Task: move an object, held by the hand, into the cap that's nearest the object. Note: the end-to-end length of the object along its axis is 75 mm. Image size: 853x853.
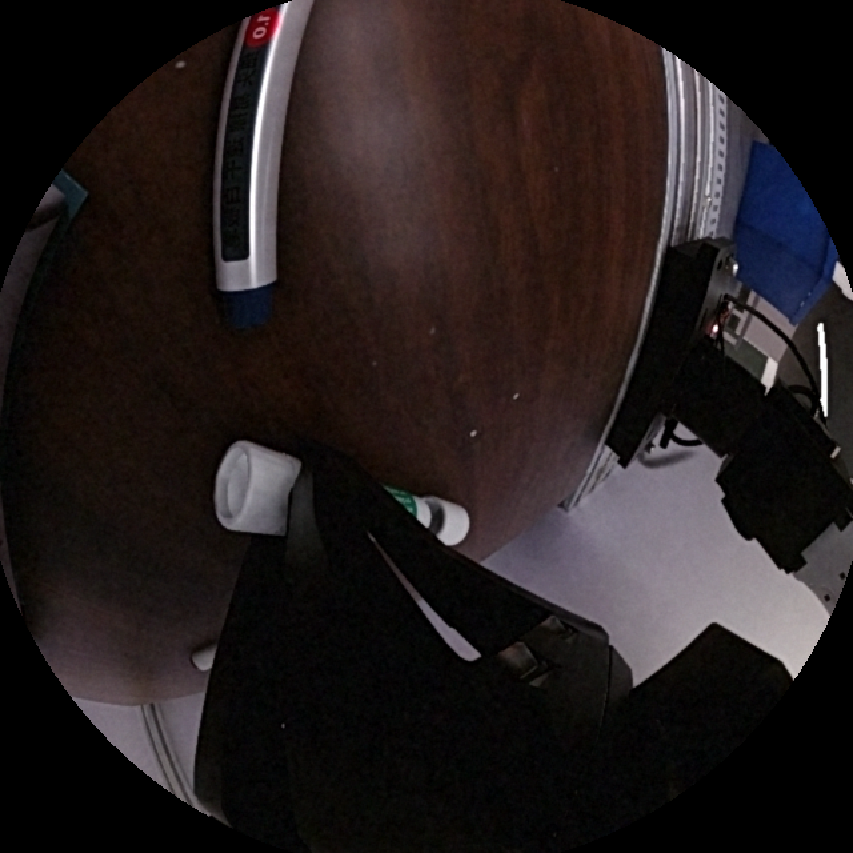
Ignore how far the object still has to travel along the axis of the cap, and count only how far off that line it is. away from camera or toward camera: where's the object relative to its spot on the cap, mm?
away from camera, 2.5 mm
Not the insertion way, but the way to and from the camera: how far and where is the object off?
2.5 mm too far from the camera
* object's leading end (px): [414, 517]
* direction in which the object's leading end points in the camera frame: [0.47, 0.31, 0.82]
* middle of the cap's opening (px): [425, 519]
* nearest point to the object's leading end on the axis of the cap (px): [420, 518]
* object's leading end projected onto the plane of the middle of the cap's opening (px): [419, 518]
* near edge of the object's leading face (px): [431, 520]
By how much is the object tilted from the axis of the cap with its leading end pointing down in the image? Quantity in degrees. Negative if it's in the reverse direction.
-3
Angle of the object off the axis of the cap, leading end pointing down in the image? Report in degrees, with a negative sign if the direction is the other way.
-3
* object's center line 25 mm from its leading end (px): [375, 511]
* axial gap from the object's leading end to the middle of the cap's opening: 3.5 mm
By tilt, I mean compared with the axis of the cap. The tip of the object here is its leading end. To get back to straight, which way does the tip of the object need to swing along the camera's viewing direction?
Toward the camera
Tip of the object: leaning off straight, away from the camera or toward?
Away
